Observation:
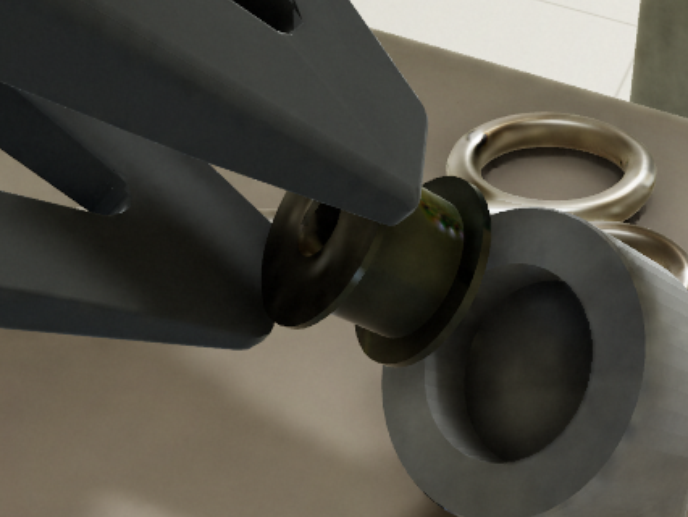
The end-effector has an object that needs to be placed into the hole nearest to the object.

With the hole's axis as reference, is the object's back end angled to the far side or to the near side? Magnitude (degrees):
far side, 16°

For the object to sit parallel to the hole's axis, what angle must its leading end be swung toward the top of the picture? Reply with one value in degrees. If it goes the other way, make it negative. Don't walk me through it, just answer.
+4

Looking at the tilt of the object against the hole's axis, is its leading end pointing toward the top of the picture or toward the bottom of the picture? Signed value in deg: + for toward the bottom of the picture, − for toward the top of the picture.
+4

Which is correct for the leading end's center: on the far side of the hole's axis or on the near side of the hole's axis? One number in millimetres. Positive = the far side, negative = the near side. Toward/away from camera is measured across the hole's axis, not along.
+5

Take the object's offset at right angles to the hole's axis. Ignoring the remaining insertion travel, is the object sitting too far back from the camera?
Yes.

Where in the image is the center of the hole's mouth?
(505, 362)

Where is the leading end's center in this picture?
(423, 272)

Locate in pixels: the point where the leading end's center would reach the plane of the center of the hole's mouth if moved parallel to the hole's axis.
(491, 299)
